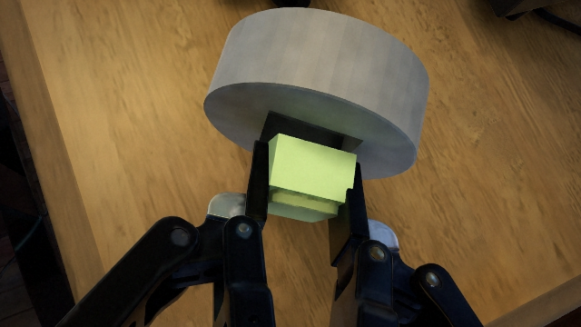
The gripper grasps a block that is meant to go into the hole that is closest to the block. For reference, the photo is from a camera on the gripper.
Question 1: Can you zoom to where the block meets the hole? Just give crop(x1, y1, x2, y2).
crop(190, 40, 400, 250)
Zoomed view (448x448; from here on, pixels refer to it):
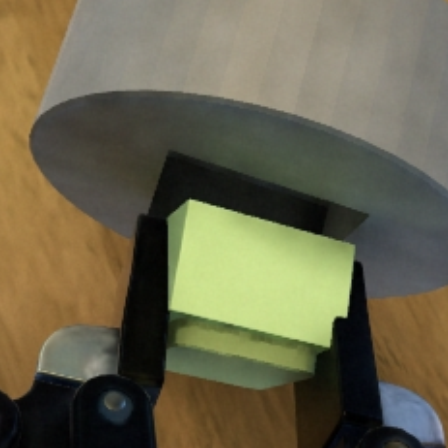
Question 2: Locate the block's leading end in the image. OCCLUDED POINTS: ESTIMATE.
[240, 243]
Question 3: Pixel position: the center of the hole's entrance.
[248, 215]
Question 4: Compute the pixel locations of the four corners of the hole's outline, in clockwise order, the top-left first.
[168, 149], [371, 214], [313, 268], [146, 215]
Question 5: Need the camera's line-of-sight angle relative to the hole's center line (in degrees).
69.3°
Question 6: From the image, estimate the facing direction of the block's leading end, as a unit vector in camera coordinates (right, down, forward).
[0.15, -0.95, 0.28]
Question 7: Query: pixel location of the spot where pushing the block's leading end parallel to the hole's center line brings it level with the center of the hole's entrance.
[249, 210]
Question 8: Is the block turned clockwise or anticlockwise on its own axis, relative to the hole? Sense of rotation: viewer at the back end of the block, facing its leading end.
clockwise
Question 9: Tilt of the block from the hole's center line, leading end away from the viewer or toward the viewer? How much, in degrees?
toward, 1.0°
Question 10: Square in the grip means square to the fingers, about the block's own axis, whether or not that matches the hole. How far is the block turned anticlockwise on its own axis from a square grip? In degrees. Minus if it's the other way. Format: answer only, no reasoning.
-7.9
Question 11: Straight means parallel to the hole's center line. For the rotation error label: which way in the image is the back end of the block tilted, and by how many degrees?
Right, 6.3°
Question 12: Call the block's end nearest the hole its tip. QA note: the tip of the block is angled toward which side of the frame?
Left
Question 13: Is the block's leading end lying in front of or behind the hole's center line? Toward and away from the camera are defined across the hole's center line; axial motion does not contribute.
in front
